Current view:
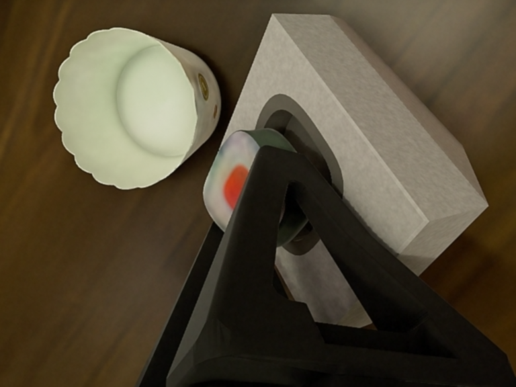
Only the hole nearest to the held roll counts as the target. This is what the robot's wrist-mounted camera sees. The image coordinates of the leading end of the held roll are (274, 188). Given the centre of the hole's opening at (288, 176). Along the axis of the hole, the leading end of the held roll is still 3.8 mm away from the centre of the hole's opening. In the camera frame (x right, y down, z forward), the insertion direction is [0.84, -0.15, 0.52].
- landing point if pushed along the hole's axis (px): (284, 186)
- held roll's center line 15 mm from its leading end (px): (237, 194)
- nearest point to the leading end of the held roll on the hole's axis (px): (278, 178)
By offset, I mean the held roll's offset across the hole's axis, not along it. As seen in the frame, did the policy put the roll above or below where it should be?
Below
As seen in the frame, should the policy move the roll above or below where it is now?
Above
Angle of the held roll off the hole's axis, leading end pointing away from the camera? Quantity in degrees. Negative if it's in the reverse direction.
9
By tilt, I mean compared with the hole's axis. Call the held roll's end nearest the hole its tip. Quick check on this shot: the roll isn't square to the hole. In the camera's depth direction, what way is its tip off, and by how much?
Away from the camera, 9°
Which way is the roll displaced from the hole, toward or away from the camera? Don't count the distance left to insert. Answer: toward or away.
away
